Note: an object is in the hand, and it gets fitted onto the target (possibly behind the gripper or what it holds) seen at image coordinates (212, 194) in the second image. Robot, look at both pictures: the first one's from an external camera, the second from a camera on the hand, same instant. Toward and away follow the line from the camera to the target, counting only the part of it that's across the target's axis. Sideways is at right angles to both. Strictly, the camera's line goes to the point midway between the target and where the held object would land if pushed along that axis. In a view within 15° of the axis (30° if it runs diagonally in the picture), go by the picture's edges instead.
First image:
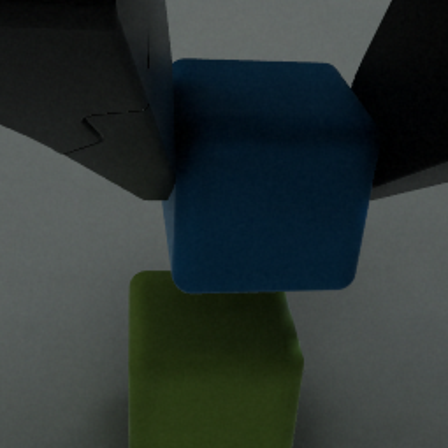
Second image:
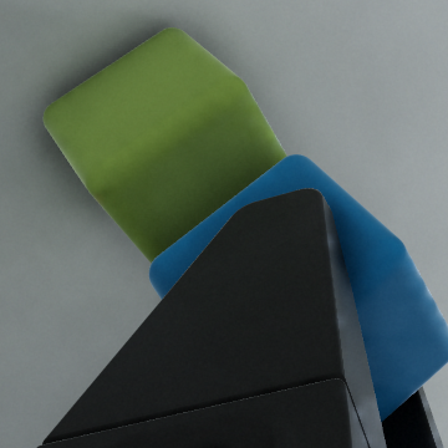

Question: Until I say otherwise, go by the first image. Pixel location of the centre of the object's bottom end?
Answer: (252, 250)
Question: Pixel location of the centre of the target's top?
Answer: (212, 308)
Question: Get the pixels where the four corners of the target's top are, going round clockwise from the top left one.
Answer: (132, 266), (278, 265), (304, 356), (132, 360)
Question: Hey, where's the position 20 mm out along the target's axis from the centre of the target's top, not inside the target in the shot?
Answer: (219, 198)
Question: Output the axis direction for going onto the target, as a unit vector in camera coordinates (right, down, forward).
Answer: [-0.08, 0.85, 0.53]
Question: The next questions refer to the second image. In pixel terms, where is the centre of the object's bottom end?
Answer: (260, 257)
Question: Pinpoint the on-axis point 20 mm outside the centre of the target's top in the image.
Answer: (276, 265)
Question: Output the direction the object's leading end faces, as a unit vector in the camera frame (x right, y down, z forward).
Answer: [-0.57, -0.47, 0.67]
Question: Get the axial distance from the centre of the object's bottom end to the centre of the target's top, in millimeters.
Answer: 11.2
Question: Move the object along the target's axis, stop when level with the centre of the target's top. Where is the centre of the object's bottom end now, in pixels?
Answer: (227, 219)
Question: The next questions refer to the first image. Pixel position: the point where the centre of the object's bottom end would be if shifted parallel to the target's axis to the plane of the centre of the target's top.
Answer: (246, 309)
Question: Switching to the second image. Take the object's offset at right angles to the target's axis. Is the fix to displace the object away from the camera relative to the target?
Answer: No
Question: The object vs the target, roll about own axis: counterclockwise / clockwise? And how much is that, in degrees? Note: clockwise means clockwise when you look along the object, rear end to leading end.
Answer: 2.0° counterclockwise
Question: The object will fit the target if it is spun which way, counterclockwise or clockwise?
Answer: clockwise
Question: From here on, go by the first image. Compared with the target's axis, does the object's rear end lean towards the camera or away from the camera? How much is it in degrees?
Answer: 0.3° towards
